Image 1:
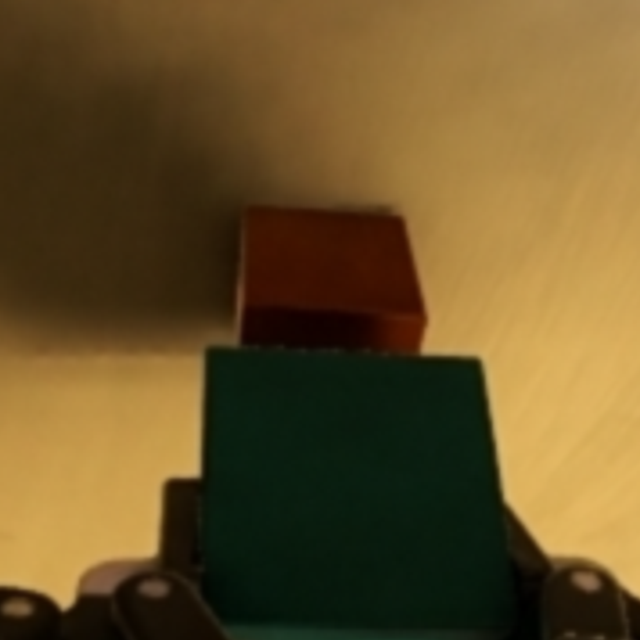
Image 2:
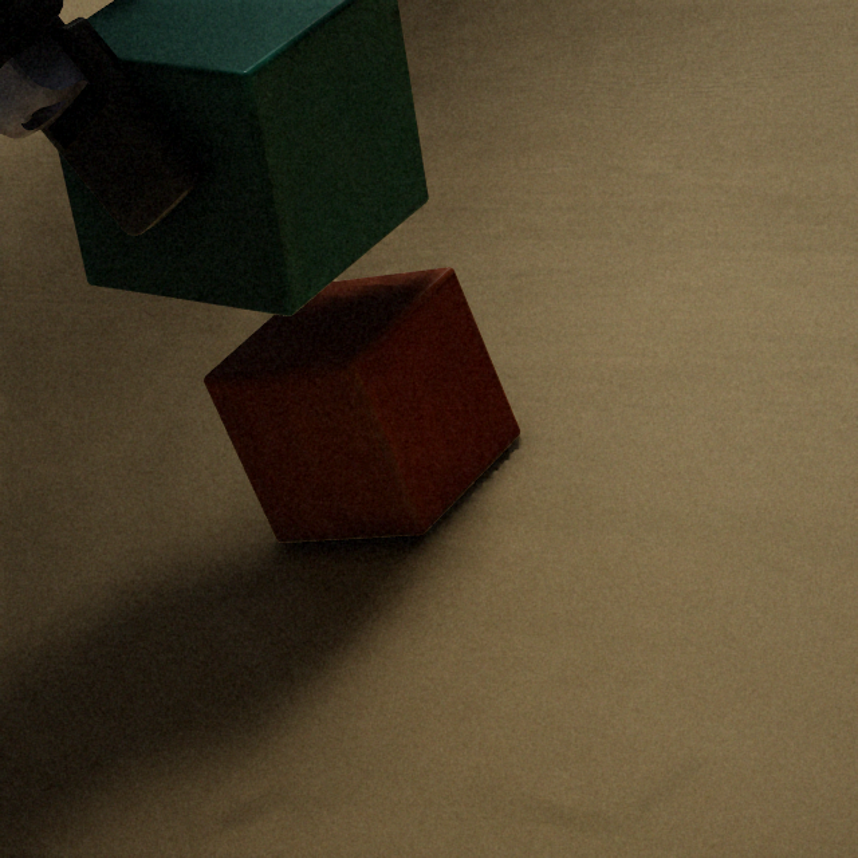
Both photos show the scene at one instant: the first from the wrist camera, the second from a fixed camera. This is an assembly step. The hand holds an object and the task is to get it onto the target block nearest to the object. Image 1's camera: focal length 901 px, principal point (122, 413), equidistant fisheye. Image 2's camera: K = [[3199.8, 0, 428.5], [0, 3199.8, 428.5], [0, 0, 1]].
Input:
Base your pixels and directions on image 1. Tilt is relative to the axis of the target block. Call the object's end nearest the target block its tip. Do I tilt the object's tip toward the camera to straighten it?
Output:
No.
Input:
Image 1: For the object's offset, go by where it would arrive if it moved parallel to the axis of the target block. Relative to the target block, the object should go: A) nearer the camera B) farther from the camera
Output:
B
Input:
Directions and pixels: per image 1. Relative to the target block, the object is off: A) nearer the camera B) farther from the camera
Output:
A
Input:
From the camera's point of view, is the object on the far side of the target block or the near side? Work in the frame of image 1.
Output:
The near side
